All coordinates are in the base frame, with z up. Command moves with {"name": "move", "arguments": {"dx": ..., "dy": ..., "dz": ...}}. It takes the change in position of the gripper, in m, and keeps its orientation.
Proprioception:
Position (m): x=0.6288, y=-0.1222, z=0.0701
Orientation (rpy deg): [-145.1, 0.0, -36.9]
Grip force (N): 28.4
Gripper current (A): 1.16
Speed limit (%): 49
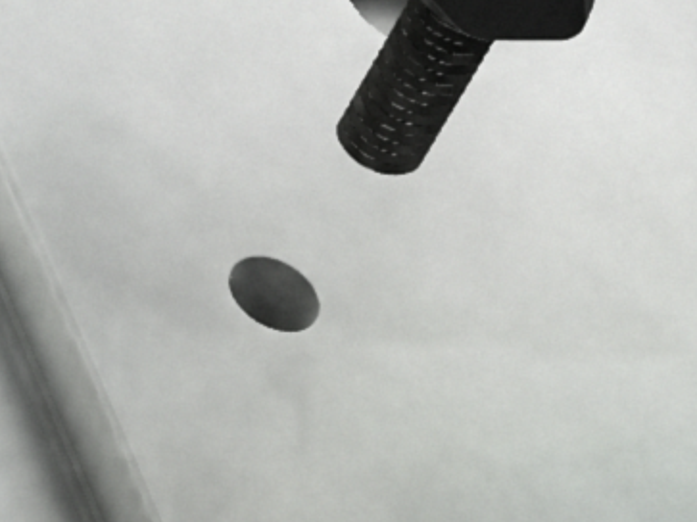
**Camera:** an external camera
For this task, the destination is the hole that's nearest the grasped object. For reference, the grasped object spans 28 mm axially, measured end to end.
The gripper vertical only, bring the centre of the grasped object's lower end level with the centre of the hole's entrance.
{"name": "move", "arguments": {"dx": 0.0000, "dy": 0.0000, "dz": -0.0313}}
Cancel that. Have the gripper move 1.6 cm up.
{"name": "move", "arguments": {"dx": 0.0000, "dy": 0.0000, "dz": 0.0160}}
